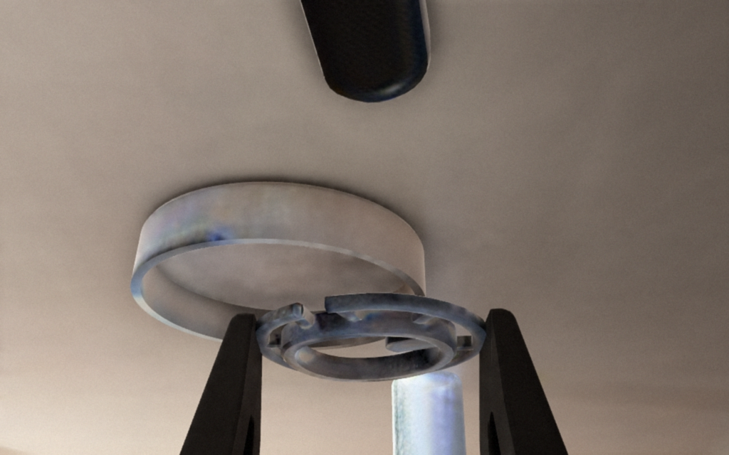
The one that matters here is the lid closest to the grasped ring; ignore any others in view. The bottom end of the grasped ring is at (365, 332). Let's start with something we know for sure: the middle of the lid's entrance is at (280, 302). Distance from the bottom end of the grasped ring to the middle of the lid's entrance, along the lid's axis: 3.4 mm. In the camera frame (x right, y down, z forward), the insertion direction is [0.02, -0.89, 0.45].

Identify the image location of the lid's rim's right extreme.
(416, 309)

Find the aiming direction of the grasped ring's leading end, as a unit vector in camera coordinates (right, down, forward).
[0.00, -0.90, 0.43]

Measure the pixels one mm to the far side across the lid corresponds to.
2.3

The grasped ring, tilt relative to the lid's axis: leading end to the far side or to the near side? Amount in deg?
1.2 degrees to the near side

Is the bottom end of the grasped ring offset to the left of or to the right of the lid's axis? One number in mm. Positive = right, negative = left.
14.3

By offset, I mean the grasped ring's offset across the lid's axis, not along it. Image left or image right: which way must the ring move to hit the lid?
Image left

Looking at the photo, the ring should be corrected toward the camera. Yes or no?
Yes

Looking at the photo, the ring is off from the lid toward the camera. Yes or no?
No

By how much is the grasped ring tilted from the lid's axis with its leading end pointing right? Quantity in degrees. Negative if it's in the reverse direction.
-1.3
